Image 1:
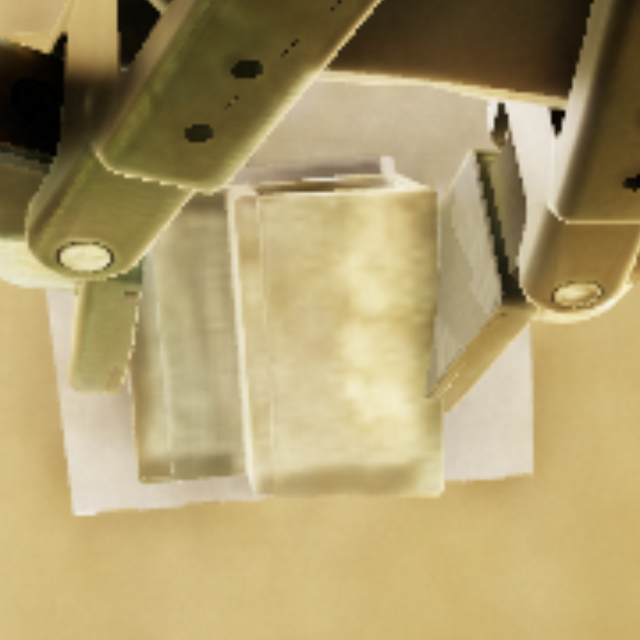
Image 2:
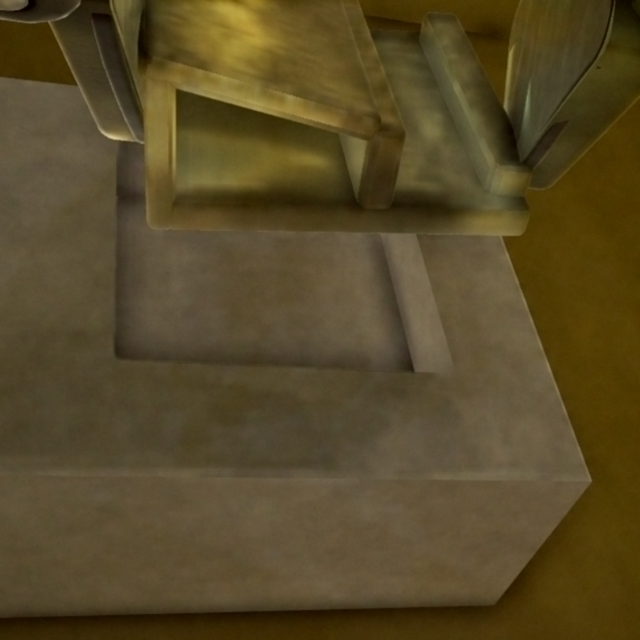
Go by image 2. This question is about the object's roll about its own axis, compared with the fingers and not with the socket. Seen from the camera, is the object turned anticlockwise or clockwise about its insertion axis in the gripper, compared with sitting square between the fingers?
Anticlockwise
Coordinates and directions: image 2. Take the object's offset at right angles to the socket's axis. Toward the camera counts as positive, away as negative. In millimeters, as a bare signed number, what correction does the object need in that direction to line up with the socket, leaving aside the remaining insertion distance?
1.2
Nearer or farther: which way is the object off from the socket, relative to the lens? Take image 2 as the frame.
Farther
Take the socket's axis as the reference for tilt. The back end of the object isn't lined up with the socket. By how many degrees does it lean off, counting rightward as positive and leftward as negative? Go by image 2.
-6°
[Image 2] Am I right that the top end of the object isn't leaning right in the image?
Yes
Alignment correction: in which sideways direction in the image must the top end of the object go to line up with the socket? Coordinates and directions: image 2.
Right
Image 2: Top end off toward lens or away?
away
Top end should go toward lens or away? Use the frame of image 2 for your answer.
toward
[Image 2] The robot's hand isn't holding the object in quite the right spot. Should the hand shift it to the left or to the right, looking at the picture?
It should shift it to the left.
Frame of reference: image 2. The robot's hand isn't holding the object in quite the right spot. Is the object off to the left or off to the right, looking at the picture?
It's off to the right.
